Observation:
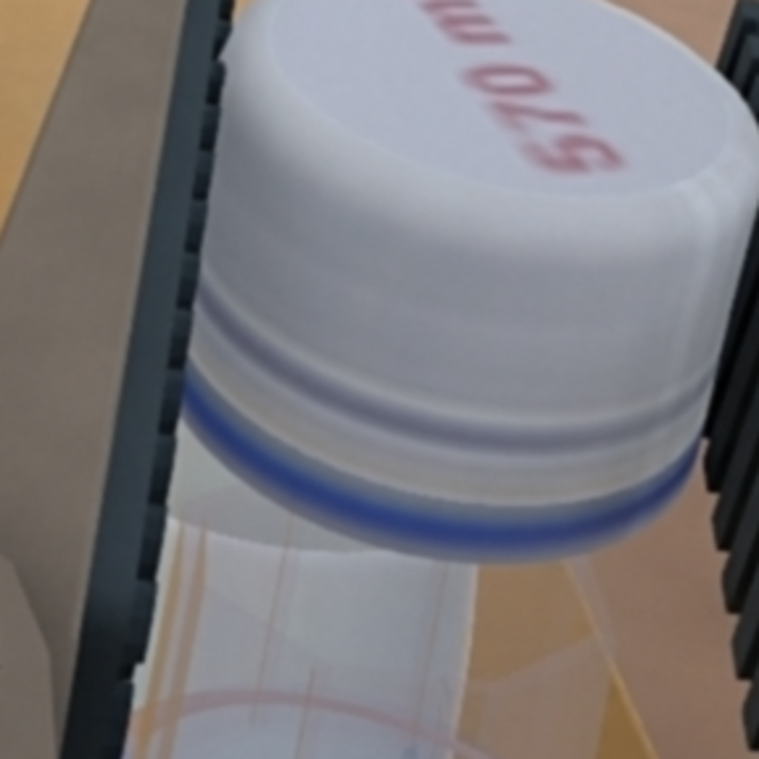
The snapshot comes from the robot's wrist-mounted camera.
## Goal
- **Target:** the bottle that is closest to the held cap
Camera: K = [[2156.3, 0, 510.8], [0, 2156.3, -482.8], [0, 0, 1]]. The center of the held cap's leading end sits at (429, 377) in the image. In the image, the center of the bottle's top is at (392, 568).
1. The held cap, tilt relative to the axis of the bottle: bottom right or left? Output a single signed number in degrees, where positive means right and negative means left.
-2
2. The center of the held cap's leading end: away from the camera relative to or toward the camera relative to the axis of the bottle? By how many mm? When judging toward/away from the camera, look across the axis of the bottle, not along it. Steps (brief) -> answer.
Bottom at (429, 377), bottle at (392, 568)
Gap along the axis ≈ 12.0 mm
Pushed straight on, it lands at (391, 569)
Its miss has a component of 1.5 px toward the camera
Scale that way ≈ 7.63 px/mm
Offset = 1.5 / 7.63 = 0.2 mm
Answer: Toward, 0.2 mm
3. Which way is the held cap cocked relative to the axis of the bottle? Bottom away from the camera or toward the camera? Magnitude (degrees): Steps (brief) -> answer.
If it were straight, the held cap would be seen about 69° from end-on
It's seen about 57° from end-on
Its tail end leans 69 - 57 = 12° toward the camera, so its bottom points away from the camera
Answer: Away, 12°
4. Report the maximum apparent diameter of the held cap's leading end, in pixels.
555 px
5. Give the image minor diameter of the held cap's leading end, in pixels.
323 px
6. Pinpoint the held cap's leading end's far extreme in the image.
(457, 237)
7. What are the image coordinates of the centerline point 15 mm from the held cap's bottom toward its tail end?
(480, 158)
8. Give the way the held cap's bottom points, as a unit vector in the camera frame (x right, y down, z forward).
[-0.21, 0.96, 0.19]
